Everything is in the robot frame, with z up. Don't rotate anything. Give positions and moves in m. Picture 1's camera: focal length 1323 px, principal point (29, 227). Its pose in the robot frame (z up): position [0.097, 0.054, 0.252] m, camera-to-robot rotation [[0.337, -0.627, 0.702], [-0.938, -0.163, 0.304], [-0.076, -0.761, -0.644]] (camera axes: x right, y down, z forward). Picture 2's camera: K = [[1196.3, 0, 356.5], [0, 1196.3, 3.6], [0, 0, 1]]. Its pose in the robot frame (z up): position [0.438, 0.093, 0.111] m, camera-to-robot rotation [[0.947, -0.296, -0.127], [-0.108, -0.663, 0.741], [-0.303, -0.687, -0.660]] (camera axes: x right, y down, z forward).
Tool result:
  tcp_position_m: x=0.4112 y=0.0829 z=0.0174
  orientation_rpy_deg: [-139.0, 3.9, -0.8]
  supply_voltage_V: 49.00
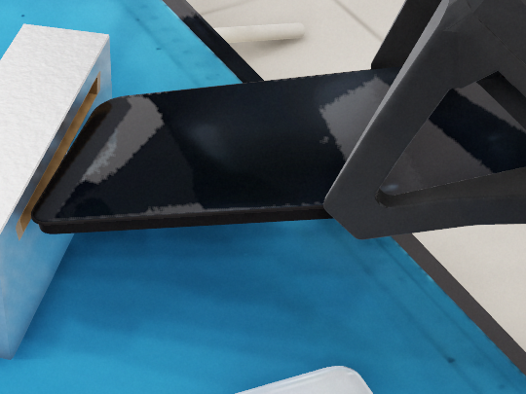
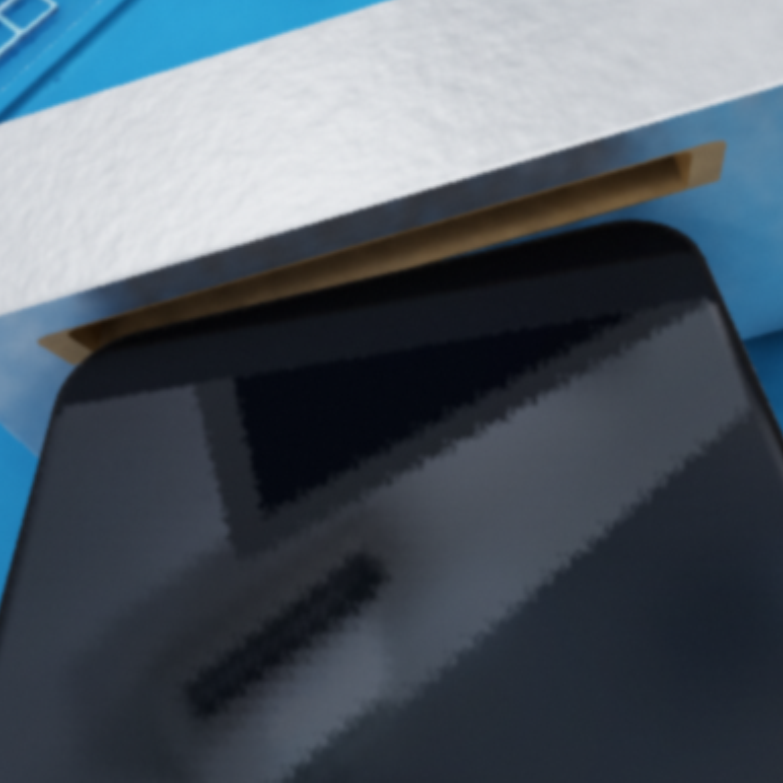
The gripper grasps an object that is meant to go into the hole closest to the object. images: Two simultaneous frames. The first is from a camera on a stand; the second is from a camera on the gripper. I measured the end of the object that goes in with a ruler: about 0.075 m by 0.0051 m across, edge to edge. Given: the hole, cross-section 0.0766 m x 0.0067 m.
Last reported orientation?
[-139.0, 3.9, -0.8]
